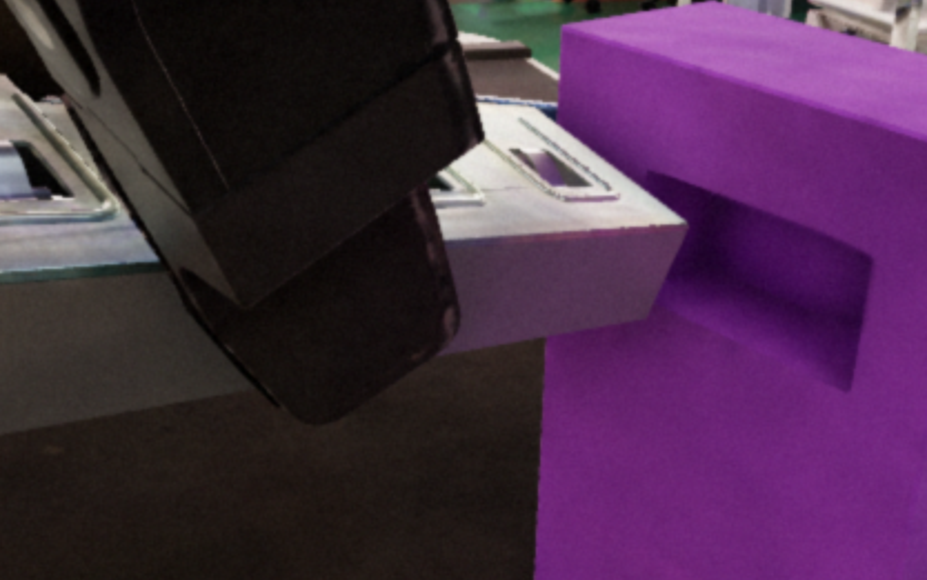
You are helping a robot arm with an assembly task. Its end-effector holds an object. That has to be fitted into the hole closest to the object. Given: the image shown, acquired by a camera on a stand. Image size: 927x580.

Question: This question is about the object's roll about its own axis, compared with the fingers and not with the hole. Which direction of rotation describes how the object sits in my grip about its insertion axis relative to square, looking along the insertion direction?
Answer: Clockwise
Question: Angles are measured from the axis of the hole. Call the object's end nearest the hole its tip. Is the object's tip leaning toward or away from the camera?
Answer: It's leaning away from the camera.
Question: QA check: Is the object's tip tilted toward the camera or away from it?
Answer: The tip is tilted 8° away from the camera.
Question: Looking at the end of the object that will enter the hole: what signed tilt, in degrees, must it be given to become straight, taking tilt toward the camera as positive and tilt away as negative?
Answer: 8°
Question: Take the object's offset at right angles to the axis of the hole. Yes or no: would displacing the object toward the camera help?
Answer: Yes
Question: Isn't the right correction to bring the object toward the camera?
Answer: Yes
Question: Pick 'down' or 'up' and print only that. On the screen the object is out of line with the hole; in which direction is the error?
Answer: up
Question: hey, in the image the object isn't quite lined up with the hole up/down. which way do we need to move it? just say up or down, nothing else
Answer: down
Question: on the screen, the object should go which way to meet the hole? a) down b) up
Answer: a
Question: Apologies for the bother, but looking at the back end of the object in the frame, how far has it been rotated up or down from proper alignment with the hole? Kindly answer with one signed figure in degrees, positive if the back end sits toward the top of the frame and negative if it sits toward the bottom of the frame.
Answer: +9°
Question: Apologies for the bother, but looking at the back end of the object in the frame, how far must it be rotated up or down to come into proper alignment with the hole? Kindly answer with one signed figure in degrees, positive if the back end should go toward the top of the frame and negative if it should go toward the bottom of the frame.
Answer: -9°
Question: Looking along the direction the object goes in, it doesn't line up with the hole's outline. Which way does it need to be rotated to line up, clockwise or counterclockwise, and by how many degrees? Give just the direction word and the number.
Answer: counterclockwise 14
